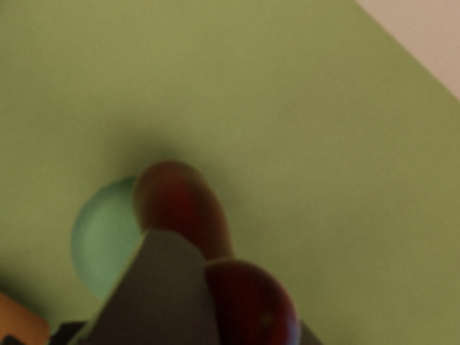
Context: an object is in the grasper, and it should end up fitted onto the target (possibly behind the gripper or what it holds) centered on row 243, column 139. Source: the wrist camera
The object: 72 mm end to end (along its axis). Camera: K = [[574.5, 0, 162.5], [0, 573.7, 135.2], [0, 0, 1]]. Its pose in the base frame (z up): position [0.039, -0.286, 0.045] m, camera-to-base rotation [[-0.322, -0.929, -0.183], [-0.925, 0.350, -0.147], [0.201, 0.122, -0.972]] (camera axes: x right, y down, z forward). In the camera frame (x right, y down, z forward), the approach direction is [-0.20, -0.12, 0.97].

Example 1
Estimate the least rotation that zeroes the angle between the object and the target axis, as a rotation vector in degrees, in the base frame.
[5, 3, 0]
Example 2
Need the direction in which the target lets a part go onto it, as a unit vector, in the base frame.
[0.00, 0.00, -1.00]
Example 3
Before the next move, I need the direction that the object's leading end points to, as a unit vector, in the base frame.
[0.05, -0.09, -1.00]
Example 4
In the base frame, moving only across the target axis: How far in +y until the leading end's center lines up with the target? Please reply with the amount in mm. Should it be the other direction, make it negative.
10
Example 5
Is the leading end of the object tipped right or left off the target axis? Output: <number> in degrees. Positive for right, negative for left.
4
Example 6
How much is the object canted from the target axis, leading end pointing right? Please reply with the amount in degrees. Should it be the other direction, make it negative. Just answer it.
4
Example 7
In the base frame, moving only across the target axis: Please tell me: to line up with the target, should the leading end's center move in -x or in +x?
-x
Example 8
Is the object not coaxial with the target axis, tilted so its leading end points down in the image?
No
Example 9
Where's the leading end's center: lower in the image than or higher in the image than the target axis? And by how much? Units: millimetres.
Higher, 14 mm
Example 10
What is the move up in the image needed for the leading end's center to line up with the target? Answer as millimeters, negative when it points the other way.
-14
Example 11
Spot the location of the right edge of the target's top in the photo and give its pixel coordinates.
(206, 239)
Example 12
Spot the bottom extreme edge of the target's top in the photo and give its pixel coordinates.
(140, 309)
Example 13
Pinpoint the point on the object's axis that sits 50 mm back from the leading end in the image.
(213, 284)
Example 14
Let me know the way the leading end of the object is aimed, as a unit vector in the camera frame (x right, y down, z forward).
[-0.14, -0.20, 0.97]
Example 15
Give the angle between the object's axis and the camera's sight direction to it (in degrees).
19 degrees
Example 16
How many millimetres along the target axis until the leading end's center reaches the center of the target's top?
3 mm
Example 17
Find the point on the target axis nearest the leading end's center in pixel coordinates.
(141, 247)
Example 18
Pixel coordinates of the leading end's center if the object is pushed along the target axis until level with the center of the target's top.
(164, 189)
